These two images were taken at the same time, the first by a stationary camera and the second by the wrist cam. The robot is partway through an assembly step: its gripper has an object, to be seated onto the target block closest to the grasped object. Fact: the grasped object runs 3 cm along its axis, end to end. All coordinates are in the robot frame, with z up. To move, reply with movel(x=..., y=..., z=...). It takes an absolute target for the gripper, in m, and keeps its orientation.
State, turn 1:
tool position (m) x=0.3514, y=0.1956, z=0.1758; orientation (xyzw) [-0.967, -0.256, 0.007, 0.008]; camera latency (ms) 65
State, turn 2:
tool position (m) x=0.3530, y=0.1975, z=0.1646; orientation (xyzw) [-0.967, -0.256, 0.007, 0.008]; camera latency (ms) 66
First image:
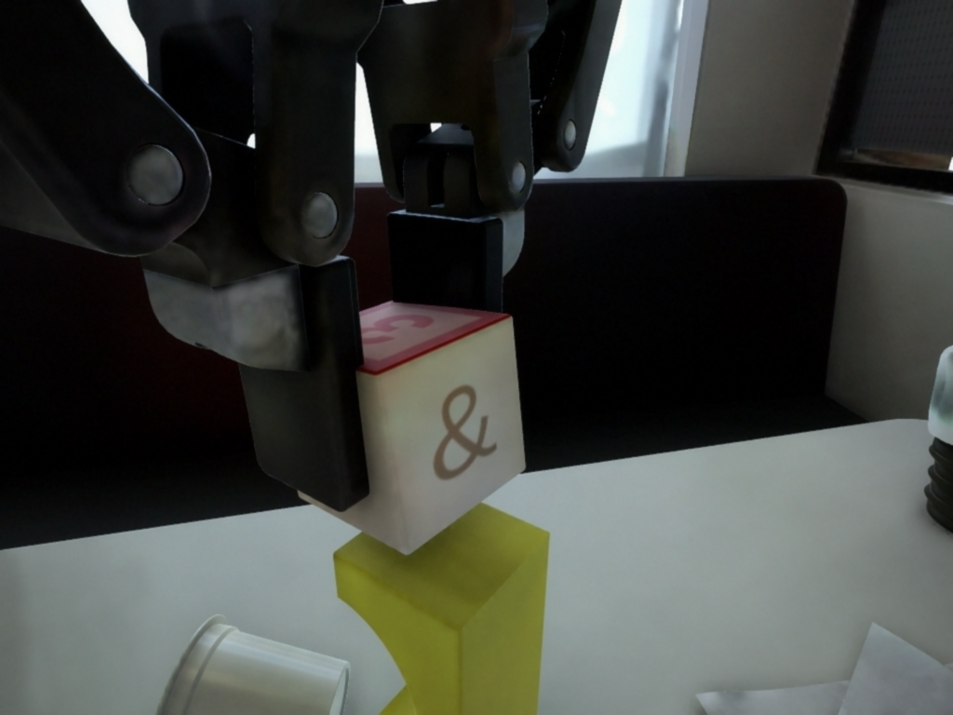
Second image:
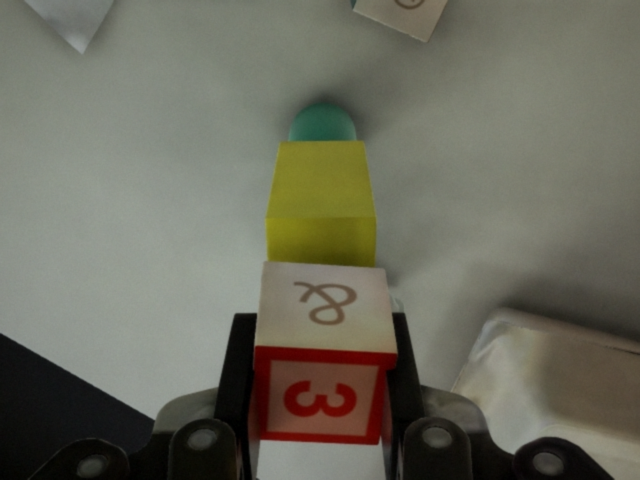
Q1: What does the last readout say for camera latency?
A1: 66 ms
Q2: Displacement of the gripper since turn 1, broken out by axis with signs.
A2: x=0.0016, y=0.0019, z=-0.0112
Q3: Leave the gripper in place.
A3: movel(x=0.3530, y=0.1975, z=0.1646)
